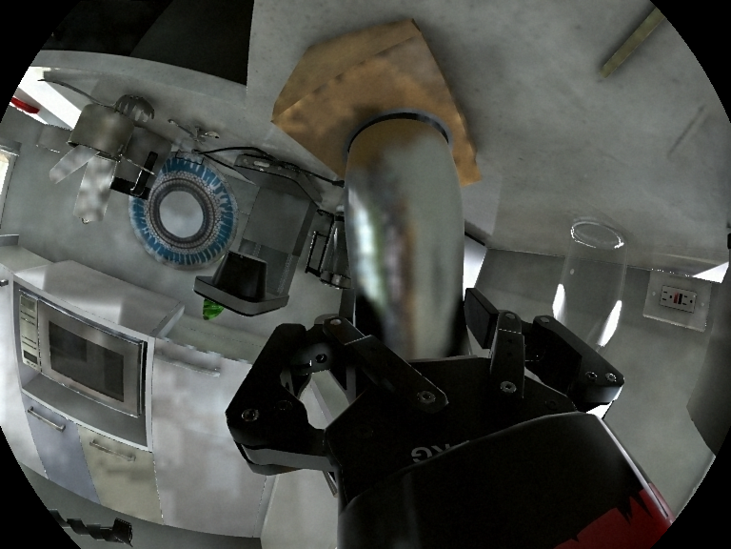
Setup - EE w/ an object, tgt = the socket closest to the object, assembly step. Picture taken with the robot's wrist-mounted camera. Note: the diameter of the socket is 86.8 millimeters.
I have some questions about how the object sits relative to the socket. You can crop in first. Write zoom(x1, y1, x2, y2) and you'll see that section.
zoom(200, 30, 590, 420)
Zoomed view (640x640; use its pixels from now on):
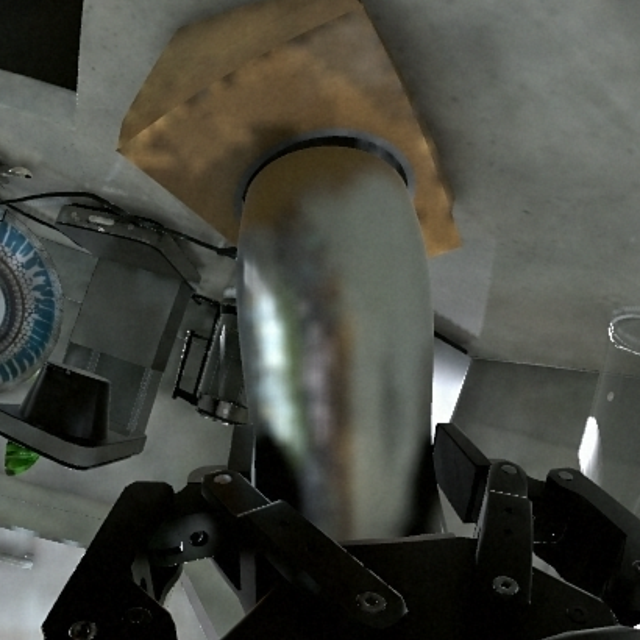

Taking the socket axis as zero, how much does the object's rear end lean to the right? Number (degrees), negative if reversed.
-7

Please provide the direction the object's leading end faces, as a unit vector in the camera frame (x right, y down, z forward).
[0.00, -0.97, 0.25]

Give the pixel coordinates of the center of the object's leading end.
(326, 200)

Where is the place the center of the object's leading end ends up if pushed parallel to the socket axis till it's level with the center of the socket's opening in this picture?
(324, 191)

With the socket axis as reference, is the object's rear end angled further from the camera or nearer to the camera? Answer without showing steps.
further

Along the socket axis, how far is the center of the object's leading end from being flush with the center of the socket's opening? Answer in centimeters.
0.67 cm

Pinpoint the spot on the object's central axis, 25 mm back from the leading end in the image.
(330, 240)

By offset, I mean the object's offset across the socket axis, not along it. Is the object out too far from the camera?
No

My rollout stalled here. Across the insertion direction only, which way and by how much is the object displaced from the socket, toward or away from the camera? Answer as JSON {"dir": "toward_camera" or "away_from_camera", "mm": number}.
{"dir": "toward_camera", "mm": 8.1}

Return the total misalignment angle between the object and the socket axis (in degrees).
8°
